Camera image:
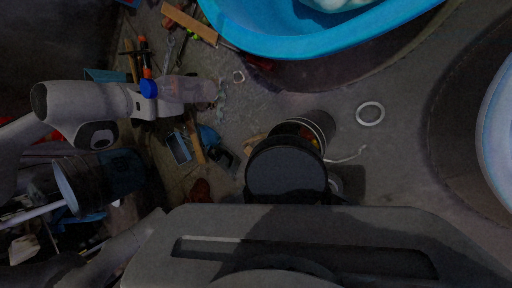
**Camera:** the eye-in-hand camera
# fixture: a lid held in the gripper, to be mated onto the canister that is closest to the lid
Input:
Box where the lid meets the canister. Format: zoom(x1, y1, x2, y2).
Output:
zoom(230, 70, 380, 220)
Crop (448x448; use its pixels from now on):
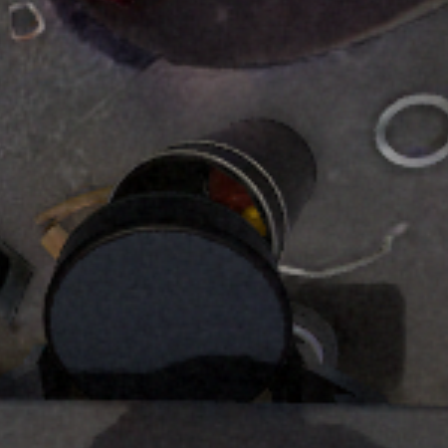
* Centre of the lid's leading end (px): (162, 295)
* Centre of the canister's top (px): (180, 238)
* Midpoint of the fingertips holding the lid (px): (165, 358)
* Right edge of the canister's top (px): (276, 255)
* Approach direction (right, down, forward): [0.50, -0.26, 0.83]
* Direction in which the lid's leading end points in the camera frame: [0.16, -0.40, 0.90]

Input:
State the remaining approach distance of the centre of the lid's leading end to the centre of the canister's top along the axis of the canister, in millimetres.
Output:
Can't tell exactly from this far: roughly 38 to 61 mm. A closer look would settle it.
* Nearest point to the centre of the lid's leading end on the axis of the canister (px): (144, 271)

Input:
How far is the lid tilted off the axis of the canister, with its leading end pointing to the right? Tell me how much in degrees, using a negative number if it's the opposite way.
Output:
-20

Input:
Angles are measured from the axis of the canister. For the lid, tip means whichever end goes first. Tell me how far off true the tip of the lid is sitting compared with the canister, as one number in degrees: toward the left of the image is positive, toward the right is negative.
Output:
20°

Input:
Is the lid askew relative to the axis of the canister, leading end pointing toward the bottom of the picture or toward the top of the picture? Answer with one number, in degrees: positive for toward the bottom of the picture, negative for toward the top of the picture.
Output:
-7

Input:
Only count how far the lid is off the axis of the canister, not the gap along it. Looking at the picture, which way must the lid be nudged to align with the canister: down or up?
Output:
Up

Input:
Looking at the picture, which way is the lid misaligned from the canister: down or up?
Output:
Down

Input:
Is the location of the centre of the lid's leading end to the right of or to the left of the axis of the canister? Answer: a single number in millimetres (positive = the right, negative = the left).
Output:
8
